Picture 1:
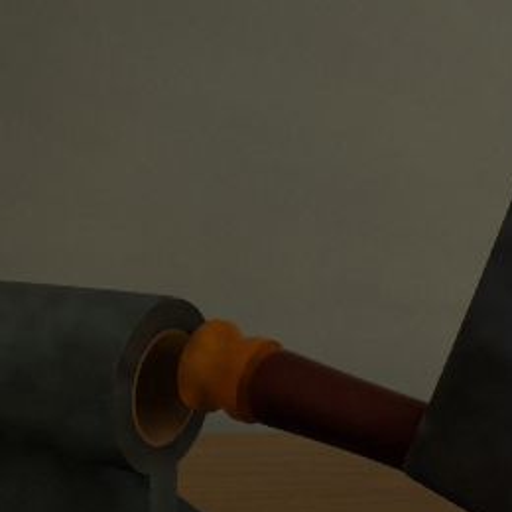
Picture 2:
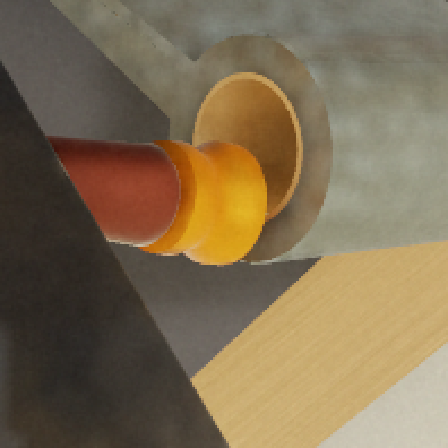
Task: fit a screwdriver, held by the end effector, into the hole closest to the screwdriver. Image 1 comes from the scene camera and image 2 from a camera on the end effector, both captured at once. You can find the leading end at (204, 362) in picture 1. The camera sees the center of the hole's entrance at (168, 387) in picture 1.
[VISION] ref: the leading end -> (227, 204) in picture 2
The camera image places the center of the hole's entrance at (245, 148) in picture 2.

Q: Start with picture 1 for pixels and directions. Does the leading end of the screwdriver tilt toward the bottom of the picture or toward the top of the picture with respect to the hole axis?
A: Up

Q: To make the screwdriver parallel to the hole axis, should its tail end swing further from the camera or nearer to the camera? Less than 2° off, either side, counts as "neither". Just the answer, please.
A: Further

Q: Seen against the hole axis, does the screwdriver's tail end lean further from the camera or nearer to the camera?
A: Nearer

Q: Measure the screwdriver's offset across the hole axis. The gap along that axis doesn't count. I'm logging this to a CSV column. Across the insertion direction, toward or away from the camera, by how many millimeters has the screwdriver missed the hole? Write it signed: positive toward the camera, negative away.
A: -3.6

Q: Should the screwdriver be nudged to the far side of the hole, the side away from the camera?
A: No
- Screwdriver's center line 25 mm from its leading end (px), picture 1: (384, 425)
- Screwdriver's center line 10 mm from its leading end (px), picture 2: (147, 195)
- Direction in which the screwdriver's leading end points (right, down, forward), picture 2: [0.79, 0.11, 0.60]
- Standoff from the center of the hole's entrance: 2.3 mm
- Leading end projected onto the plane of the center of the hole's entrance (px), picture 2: (244, 203)
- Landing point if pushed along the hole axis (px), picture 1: (189, 360)

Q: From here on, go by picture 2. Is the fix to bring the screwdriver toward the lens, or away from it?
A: Toward the lens, 0.6 mm.

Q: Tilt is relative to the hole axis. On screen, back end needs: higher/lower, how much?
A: Lower, 8.4°

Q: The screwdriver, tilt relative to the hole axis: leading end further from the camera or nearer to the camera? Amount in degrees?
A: Nearer, 0.9°

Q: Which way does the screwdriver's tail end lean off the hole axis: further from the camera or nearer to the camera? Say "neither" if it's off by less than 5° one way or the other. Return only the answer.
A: neither
